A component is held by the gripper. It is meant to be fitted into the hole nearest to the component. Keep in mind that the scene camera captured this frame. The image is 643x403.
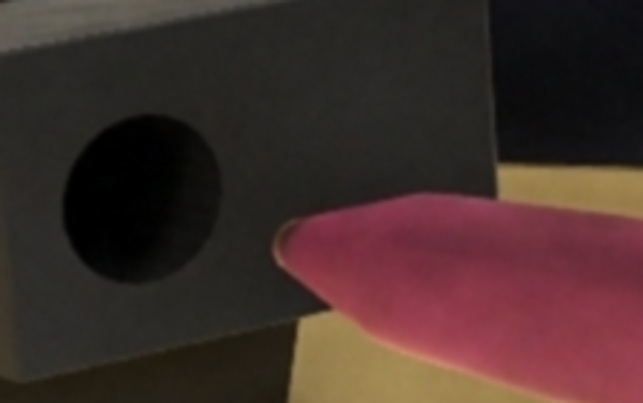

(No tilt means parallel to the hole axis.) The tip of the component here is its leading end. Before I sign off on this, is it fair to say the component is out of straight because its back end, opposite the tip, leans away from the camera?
Yes

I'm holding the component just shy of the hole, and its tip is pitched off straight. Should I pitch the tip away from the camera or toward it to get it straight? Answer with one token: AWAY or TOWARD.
AWAY
